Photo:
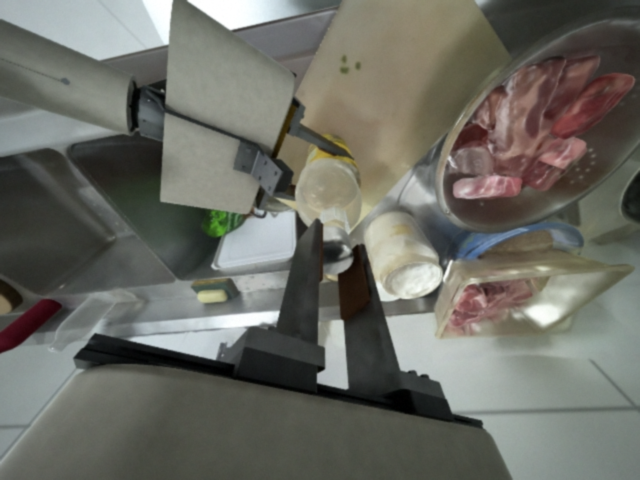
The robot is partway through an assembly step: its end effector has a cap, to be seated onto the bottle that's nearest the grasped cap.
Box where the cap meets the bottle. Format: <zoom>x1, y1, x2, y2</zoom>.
<zoom>290, 180, 390, 280</zoom>
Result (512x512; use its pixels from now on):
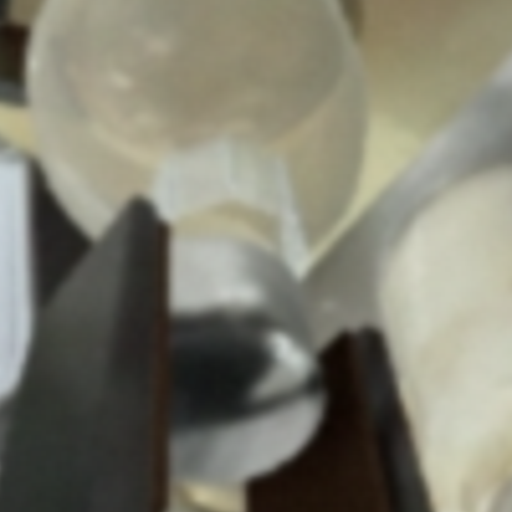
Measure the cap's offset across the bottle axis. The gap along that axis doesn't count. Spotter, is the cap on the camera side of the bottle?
No
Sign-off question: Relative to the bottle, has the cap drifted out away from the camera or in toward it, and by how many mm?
Out away from the camera, 5.2 mm
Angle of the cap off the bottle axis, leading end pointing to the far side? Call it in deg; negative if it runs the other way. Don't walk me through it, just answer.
0
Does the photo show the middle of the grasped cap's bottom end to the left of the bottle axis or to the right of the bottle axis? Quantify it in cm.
Left, 0.40 cm
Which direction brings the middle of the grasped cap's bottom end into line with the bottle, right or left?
Right
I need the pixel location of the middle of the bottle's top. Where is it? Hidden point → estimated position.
(226, 262)
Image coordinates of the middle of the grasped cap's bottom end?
(203, 319)
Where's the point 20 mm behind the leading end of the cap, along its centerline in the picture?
(210, 417)
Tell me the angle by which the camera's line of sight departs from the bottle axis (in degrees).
36 deg
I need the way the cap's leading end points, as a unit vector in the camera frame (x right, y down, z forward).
[-0.01, -0.62, 0.79]
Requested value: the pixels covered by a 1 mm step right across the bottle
6.9
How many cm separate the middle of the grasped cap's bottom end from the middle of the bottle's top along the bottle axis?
0.64 cm
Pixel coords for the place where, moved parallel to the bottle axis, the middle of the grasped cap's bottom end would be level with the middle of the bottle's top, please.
(201, 292)
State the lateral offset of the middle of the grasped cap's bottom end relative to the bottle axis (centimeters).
0.66 cm
